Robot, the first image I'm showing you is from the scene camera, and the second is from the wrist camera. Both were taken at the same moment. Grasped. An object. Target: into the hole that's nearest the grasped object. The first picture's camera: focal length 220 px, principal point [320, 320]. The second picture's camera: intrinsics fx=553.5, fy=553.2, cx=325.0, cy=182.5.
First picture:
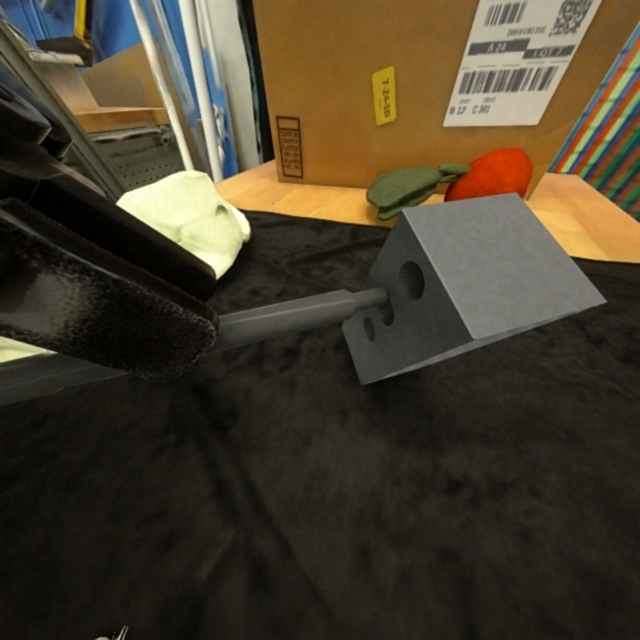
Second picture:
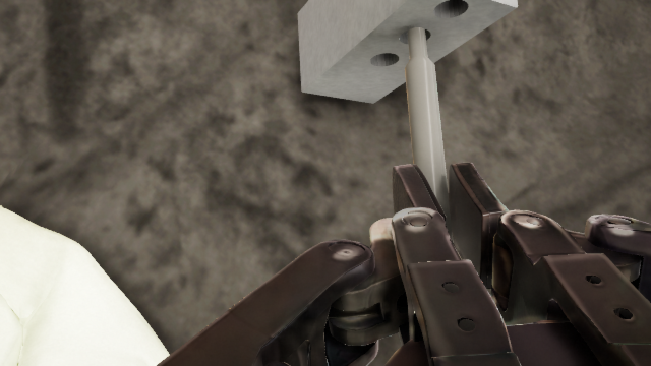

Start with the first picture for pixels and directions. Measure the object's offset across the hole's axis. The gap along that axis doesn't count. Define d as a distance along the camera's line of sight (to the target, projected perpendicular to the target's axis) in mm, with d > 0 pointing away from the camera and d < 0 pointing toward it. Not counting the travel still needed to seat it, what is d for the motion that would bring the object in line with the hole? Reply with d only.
3.5
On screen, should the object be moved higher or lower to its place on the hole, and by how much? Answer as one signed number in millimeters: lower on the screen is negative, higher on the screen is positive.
-5.1 mm
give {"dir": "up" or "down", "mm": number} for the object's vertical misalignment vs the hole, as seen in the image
{"dir": "up", "mm": 5.1}
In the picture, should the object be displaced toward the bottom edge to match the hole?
Yes
